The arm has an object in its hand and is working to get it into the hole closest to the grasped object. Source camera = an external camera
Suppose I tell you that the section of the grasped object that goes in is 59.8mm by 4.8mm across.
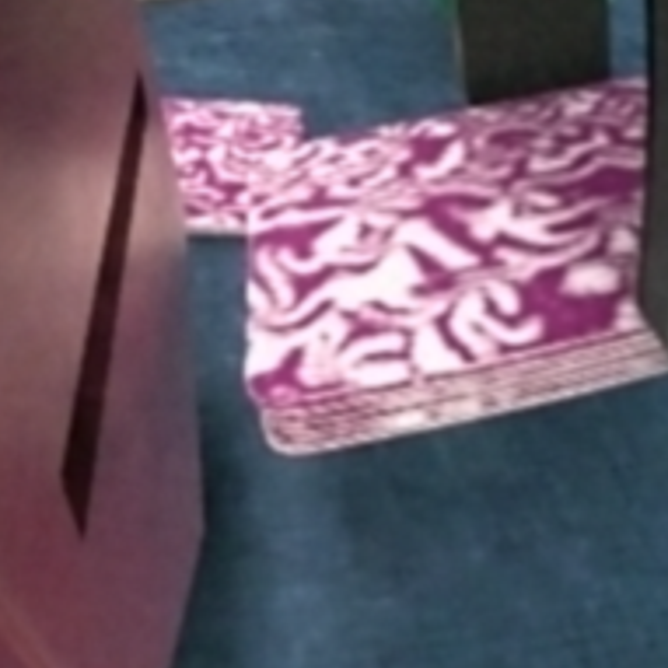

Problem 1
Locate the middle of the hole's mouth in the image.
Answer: [117, 234]
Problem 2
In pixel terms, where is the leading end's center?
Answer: [249, 266]
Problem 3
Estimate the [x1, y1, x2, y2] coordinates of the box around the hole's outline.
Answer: [61, 68, 147, 541]
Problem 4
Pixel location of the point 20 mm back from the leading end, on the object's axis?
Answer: [425, 228]
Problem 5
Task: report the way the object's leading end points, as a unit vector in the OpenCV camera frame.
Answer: [-0.95, 0.20, 0.22]
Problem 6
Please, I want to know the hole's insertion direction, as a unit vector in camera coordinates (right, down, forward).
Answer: [-0.98, 0.12, 0.18]
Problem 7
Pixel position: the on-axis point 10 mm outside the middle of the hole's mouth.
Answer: [227, 219]
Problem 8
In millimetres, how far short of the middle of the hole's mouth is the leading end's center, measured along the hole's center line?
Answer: 10.1 mm
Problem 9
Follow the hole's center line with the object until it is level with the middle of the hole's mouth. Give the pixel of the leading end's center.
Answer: [160, 276]
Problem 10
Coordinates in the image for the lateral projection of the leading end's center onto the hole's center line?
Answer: [228, 219]
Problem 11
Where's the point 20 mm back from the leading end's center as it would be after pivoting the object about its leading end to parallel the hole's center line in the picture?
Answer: [426, 244]
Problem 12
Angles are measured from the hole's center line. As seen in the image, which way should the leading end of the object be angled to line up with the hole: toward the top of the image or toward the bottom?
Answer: top
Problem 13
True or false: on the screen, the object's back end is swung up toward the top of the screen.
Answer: True
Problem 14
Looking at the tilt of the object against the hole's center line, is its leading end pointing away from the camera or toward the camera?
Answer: Away
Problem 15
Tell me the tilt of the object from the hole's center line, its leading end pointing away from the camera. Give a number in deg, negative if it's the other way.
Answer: 2
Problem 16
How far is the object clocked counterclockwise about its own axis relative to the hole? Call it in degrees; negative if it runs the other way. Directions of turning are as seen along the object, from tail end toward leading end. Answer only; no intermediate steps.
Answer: -10
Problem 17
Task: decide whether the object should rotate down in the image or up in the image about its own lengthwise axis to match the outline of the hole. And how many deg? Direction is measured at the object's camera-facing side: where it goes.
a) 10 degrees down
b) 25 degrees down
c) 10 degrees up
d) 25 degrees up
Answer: a
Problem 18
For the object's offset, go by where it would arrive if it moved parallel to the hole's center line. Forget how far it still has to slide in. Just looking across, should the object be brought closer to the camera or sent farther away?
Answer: closer
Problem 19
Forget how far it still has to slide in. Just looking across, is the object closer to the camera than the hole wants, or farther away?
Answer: farther away
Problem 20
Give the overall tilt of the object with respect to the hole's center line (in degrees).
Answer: 5
